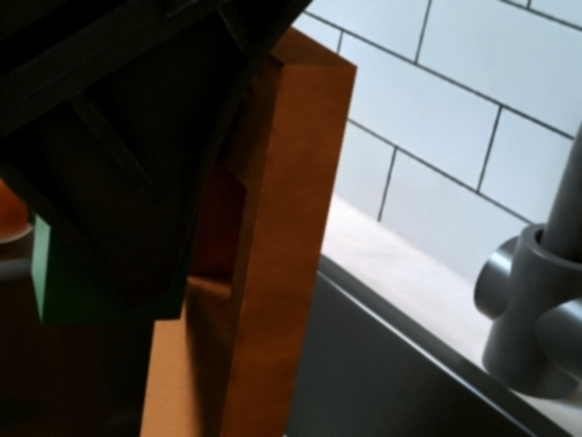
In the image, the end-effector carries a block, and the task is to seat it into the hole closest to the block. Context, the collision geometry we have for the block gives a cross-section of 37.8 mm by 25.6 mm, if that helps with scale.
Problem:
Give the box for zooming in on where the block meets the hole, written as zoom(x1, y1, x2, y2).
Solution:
zoom(0, 80, 330, 410)
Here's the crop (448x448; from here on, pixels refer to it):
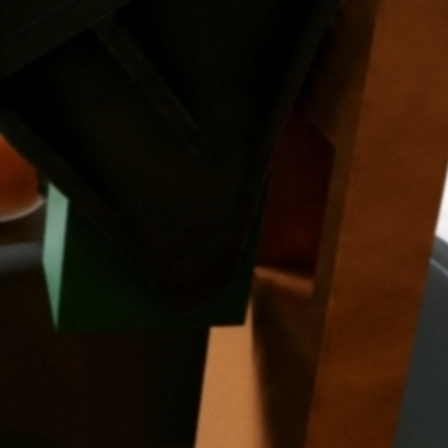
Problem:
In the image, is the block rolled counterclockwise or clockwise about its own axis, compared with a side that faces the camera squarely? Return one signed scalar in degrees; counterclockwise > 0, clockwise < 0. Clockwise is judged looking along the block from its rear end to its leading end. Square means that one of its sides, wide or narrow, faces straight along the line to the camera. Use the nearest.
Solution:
-32
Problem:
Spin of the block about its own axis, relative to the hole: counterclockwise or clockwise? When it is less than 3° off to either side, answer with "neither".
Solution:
Clockwise
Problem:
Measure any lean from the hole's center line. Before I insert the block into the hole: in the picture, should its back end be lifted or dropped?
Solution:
Dropped
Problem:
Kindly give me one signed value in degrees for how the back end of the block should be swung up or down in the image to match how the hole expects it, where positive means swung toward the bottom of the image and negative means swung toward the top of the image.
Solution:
+3°
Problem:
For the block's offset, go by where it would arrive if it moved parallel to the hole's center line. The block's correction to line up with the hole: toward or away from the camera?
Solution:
Toward
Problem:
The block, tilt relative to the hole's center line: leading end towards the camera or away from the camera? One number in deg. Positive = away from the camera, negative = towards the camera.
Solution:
-6
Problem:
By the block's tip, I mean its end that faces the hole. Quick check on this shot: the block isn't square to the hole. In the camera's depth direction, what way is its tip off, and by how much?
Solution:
Toward the camera, 6°
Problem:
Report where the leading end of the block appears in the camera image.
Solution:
(244, 217)
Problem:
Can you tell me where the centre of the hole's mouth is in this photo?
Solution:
(290, 211)
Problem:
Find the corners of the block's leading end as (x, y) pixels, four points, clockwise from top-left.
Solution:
(243, 109), (272, 170), (245, 326), (219, 258)
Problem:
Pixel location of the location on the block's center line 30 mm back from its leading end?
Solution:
(99, 217)
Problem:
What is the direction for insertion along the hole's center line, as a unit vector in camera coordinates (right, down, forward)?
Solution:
[0.88, -0.04, 0.47]
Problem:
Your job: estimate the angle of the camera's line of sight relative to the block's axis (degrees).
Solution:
75°
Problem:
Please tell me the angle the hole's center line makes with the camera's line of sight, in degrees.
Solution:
66°
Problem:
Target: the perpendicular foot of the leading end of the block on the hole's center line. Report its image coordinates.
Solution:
(254, 213)
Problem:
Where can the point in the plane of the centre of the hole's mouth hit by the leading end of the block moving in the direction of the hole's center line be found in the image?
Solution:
(279, 215)
